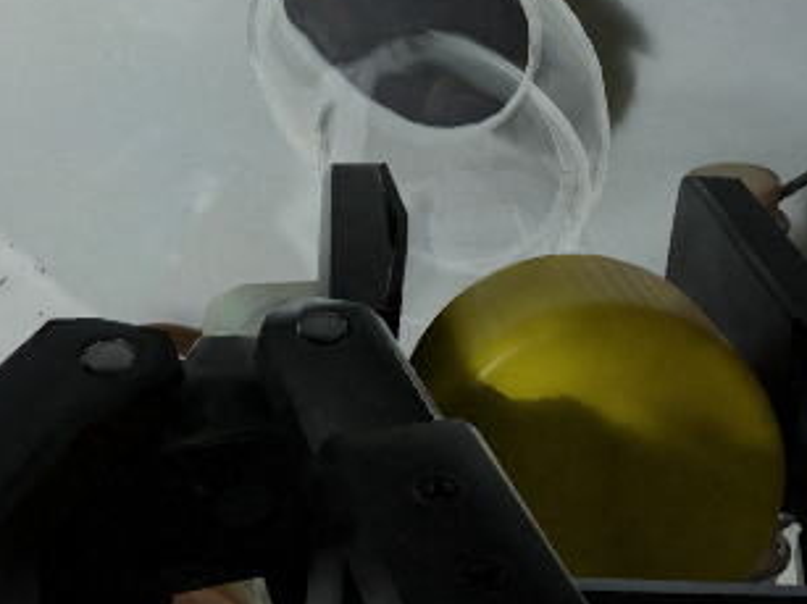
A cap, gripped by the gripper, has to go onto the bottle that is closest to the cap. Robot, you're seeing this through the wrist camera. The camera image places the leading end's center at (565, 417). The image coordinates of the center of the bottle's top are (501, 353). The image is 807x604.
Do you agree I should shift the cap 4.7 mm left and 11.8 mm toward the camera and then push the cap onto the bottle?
No. That move goes the wrong way. Swing the cap's back end 4° left and 13° away from the camera, pivoting on its leading end. Move the cap 4.7 mm left and 11.8 mm away from the camera. Then slide it straight on.
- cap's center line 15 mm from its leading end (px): (600, 481)
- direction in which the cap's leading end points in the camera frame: [-0.03, -0.18, 0.98]
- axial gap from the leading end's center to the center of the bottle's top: 30.9 mm
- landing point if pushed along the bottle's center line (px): (513, 265)
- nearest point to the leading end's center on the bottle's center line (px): (550, 516)
